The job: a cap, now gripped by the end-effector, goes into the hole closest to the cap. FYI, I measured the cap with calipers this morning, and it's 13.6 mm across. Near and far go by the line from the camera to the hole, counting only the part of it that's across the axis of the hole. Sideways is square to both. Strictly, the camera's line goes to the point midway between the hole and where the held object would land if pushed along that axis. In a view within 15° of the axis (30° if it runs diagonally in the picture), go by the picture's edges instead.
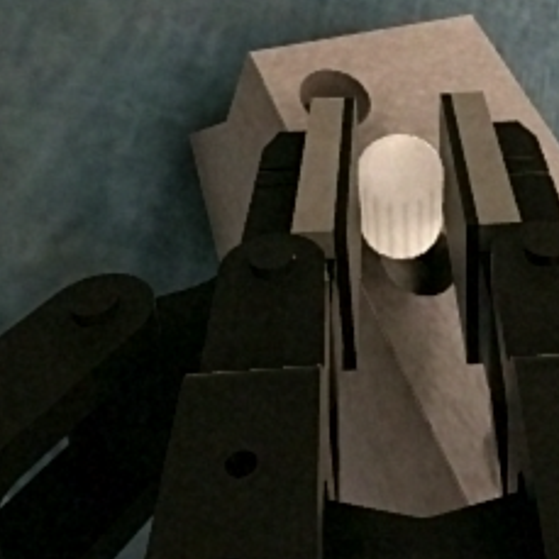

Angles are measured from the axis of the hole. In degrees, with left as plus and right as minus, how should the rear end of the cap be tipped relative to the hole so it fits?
-16°
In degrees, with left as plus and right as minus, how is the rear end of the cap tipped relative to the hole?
+16°
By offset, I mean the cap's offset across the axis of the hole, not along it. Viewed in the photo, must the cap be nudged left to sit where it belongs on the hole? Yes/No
No
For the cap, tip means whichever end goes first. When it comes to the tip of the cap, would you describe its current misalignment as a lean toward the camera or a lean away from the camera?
Away
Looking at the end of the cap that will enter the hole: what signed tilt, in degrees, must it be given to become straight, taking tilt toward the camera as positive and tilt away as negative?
11°
